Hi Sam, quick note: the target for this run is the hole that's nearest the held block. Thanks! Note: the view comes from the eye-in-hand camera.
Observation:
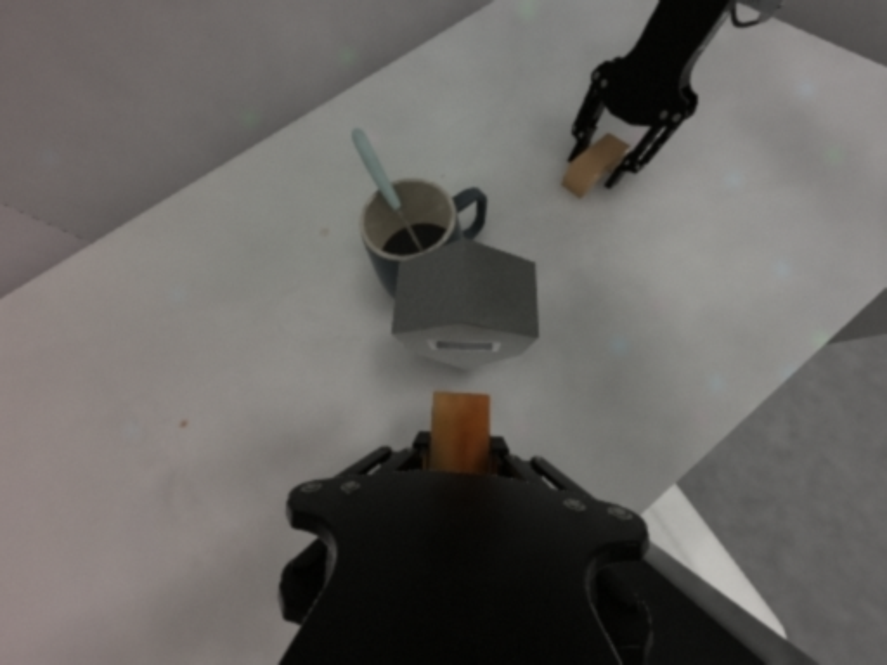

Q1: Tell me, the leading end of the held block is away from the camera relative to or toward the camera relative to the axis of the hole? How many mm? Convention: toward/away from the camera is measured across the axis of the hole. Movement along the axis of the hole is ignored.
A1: Unclear from this view: somewhere between 21.0 mm toward and 2.0 mm toward. I'd look again from closer, or from another side.
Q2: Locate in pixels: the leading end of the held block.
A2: (461, 393)
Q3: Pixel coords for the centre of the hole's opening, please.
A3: (463, 346)
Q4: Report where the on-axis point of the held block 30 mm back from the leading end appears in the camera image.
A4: (459, 454)
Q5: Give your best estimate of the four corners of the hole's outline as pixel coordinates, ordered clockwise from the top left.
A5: (432, 341), (495, 343), (492, 350), (436, 348)
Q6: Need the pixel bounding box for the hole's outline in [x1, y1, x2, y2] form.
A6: [432, 341, 495, 350]
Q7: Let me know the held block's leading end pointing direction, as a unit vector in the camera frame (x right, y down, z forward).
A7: [0.05, -0.96, 0.27]
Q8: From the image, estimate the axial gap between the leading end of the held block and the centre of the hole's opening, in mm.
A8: 27.6 mm
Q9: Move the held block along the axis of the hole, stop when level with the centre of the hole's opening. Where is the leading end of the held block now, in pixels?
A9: (463, 343)
